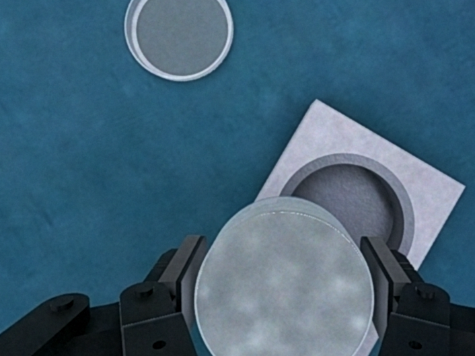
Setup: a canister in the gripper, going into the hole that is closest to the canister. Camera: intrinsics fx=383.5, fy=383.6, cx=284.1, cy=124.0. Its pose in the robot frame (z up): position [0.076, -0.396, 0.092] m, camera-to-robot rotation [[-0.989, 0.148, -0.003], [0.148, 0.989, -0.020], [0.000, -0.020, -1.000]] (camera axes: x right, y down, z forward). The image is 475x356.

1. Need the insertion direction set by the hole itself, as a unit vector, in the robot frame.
[0.00, 0.00, -1.00]
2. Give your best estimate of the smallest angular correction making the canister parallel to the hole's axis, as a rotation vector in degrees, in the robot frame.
[0, 1, 0]
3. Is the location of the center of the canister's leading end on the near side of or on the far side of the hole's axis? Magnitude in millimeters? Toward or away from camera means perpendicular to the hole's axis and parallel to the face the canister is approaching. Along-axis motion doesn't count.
0.7 mm to the far side
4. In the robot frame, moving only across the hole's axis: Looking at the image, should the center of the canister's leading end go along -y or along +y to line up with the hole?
-y
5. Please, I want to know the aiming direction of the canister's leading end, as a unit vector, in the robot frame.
[0.02, -0.01, -1.00]
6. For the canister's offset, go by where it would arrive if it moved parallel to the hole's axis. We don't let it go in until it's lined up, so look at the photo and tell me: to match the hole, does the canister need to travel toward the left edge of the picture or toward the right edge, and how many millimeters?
Toward the right edge, 30.4 mm
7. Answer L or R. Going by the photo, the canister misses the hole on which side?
L
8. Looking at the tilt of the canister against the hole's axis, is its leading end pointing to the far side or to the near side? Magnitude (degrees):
0°
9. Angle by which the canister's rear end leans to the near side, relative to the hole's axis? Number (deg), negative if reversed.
0
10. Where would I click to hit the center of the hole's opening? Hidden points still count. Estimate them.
x=344, y=223
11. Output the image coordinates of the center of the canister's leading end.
x=283, y=266
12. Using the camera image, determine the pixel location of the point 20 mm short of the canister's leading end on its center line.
x=284, y=287
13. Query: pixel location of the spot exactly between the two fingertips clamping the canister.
x=283, y=262
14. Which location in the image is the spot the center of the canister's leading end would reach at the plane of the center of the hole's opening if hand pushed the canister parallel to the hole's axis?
x=283, y=243
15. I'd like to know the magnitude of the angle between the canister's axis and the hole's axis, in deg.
1
